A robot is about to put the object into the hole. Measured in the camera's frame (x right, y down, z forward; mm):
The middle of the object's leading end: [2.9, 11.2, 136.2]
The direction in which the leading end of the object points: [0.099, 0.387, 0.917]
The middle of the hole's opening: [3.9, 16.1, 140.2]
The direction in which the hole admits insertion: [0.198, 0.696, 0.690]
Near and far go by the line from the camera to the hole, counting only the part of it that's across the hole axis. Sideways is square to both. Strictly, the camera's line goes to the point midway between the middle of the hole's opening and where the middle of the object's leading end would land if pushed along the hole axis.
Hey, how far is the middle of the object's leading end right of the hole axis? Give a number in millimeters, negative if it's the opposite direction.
0.4
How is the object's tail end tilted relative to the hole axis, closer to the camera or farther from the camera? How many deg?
23 degrees closer
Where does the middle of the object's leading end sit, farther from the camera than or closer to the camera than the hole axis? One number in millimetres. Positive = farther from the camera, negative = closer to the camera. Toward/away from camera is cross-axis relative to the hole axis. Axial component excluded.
0.5
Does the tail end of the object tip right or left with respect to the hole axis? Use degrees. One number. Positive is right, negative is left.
0
